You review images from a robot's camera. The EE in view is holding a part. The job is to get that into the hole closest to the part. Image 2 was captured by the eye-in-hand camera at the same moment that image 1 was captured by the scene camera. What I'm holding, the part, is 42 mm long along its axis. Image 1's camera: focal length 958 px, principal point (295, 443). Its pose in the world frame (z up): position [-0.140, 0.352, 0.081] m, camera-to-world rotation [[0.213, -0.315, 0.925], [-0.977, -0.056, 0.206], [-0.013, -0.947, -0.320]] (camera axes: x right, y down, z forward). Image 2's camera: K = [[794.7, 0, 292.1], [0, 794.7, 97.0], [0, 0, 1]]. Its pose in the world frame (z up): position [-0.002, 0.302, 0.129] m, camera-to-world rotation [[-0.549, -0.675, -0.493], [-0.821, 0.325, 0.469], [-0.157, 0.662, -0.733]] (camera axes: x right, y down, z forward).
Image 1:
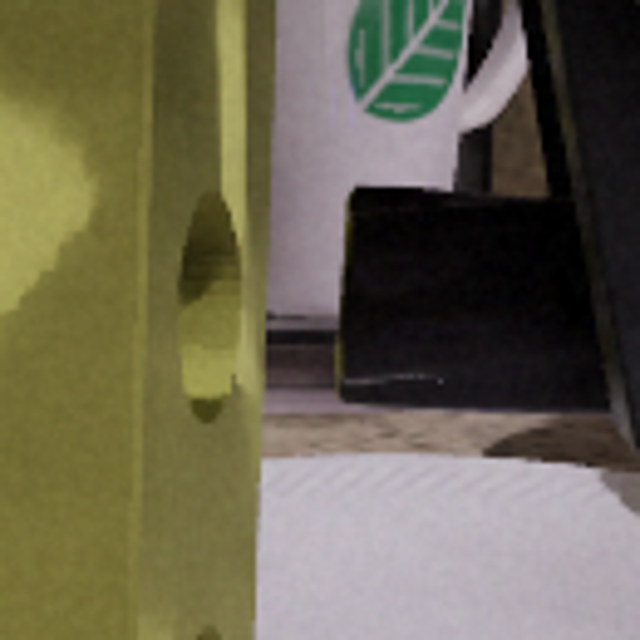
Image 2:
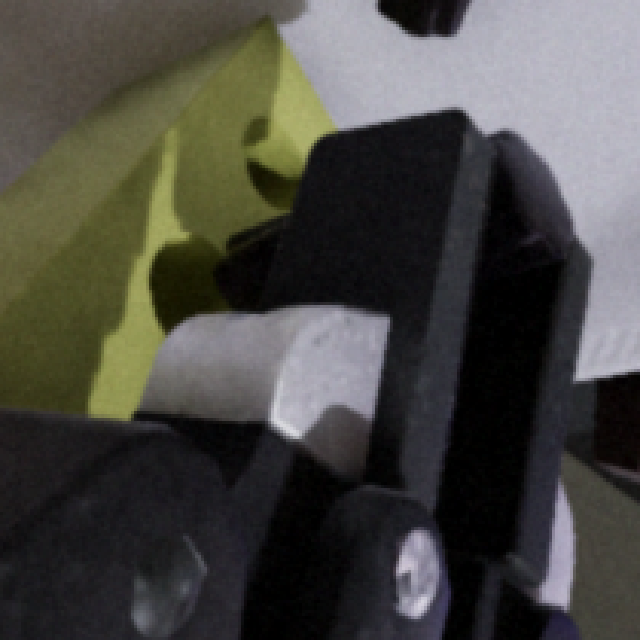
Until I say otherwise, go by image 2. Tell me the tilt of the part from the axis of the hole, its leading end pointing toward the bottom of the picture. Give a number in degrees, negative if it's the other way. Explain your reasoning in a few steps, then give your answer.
Leading end at (251, 289)
30 mm back along its center line: (446, 217)
If it were straight, that would be at (452, 231)
The difference has a component of 15.0 px toward the top of the picture
At about 8.72 px/mm, that's 15.0 / 8.72 = 1.7 mm
Its tail end leans asin(1.7 / 30) = 3° that way, so its leading end points toward the bottom of the picture
Answer: 3
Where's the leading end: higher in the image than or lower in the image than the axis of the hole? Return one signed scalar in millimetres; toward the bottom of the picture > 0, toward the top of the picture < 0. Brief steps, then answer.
Leading end at (251, 289), hole at (196, 291)
Gap along the axis ≈ 9.7 mm
Pushed straight in, it lands at (198, 304)
Its miss has a component of 13.0 px toward the bottom of the picture
Scale that way ≈ 7.22 px/mm
Offset = 13.0 / 7.22 = 1.8 mm
Answer: 1.8
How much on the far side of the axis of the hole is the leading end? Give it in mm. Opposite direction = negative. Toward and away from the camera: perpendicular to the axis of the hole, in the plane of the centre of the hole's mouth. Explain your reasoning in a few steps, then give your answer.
Image 2: leading end at (251, 289), hole at (196, 291)
Image 1: leading end at (332, 295), hole at (213, 310)
Let g be the gap along the axis, d the offset away from image 2's camera, and s the offset downward in image 2
s ≈ 1.8 mm
In image 2 it looks 7.2 mm out along the axis: 0.77 g + 0.64 d - 0.01 s = 7.2
In image 1 it looks 9.0 mm out along the axis: 0.96 g - 0.16 d - 0.22 s = 9.0
Solving: g = 9.7 mm, d = -0.4 mm
Answer: -0.4
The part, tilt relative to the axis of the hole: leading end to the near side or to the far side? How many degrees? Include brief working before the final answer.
Leading end at (251, 289)
30 mm back along its center line: (446, 217)
If it were straight, that would be at (452, 231)
The difference has a component of 0.9 px to the near side
At about 3.14 px/mm, that's 0.9 / 3.14 = 0.3 mm
Its tail end leans asin(0.3 / 30) = 1° that way, so its leading end points to the far side
Answer: 1° to the far side
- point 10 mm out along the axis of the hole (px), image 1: (339, 313)
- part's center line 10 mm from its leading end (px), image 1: (467, 301)
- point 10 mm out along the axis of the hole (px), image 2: (251, 274)
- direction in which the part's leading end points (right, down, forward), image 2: [-0.79, 0.40, 0.48]
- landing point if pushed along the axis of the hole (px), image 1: (209, 292)
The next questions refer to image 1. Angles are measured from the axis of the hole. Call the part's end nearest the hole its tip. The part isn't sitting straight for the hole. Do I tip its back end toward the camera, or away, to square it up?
Toward
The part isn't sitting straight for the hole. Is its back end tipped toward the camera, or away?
Away
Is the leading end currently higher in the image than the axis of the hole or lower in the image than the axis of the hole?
higher
